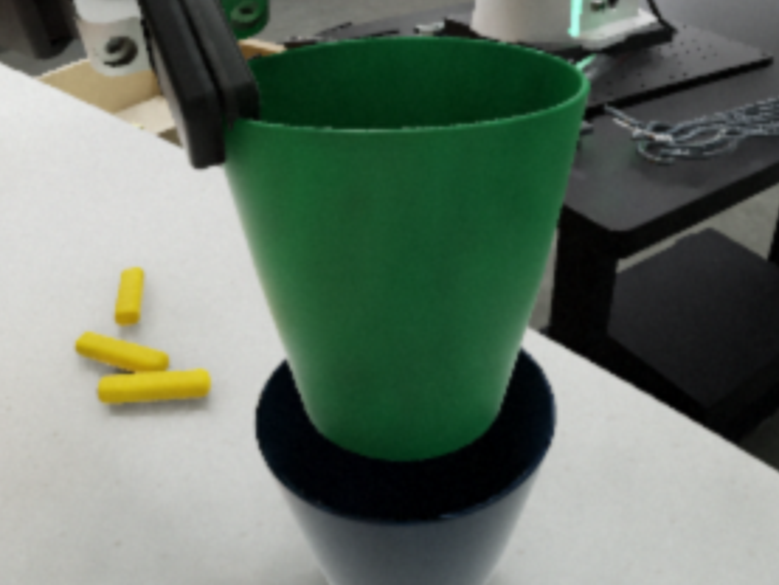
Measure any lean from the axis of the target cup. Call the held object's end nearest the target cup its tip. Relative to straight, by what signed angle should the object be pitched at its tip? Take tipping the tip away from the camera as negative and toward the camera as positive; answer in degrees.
-4.7°
